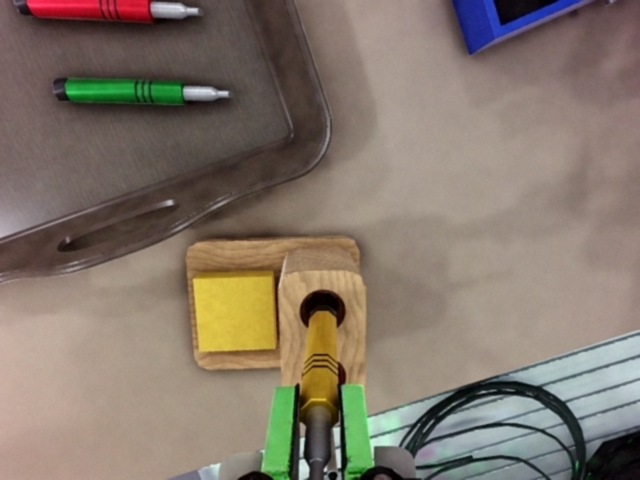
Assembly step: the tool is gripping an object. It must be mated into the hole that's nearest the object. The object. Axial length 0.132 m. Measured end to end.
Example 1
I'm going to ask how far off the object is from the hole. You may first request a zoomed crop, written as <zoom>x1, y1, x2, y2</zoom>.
<zoom>280, 270, 400, 390</zoom>
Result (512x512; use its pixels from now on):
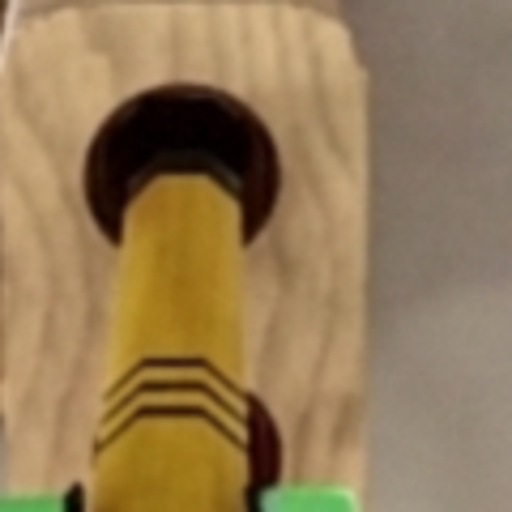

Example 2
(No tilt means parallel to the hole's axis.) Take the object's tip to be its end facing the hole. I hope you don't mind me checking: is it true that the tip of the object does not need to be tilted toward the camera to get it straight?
Yes

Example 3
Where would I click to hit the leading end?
[184, 197]

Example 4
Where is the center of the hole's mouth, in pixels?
[182, 177]

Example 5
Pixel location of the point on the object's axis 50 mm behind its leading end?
[174, 437]

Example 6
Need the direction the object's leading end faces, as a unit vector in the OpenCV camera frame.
[0.03, -0.25, 0.97]

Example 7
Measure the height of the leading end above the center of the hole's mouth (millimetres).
7 mm

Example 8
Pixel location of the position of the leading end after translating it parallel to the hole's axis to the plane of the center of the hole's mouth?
[182, 175]

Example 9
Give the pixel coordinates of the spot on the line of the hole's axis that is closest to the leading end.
[184, 199]

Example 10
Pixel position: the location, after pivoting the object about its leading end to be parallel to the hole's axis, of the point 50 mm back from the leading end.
[210, 410]
